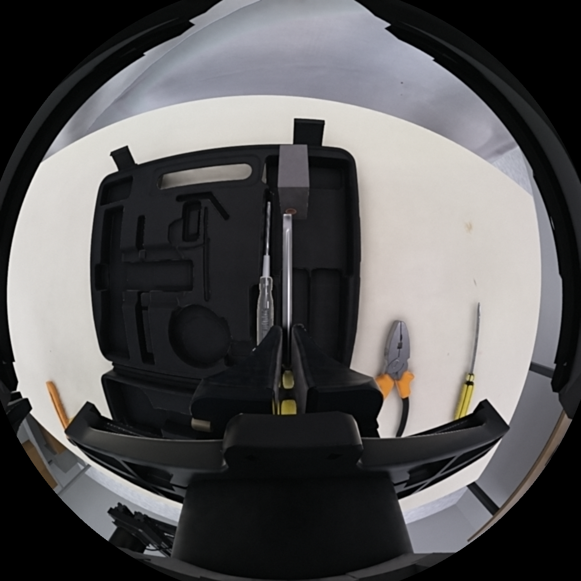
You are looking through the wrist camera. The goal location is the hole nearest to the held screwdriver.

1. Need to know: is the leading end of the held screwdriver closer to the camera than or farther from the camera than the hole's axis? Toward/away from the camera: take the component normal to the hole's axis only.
closer

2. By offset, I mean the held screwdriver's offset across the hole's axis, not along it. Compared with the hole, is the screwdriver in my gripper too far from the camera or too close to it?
It's too close to the camera.

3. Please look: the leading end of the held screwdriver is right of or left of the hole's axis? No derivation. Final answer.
left

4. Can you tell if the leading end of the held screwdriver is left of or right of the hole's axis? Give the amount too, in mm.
left, 2.1 mm

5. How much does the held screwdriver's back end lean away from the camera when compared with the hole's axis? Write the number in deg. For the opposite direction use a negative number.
10

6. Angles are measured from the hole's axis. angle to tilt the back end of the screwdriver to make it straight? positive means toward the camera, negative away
+10°

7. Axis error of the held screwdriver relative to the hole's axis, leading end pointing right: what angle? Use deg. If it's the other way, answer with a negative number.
0
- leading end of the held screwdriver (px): (287, 214)
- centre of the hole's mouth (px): (290, 211)
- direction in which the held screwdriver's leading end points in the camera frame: [0.00, -1.00, 0.03]
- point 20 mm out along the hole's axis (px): (290, 240)
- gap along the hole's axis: 4.6 mm
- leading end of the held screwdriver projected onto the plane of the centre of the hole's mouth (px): (287, 208)
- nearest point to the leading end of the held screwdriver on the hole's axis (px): (290, 217)
